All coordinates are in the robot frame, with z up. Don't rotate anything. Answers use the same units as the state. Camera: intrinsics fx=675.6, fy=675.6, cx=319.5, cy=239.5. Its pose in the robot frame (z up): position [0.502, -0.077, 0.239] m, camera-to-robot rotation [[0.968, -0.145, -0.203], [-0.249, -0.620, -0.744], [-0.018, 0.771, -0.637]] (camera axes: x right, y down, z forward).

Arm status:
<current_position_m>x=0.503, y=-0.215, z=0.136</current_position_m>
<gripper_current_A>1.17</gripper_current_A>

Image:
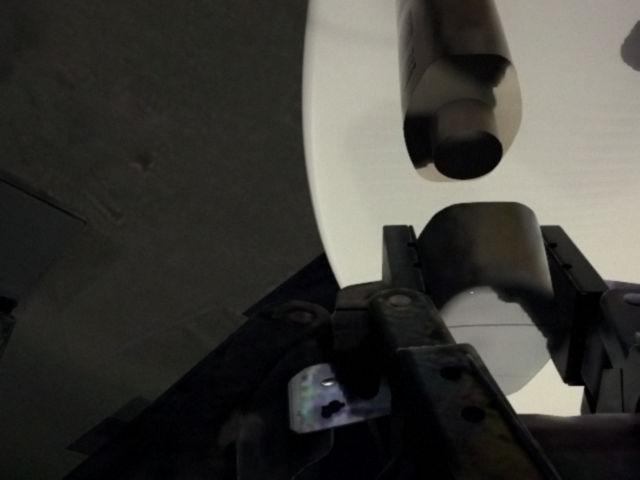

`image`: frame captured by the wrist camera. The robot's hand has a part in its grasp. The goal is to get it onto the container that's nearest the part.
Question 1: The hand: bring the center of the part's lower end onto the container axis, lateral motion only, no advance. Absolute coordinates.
x=0.506, y=-0.211, z=0.136
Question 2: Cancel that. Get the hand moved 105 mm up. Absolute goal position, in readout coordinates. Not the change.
x=0.503, y=-0.215, z=0.241
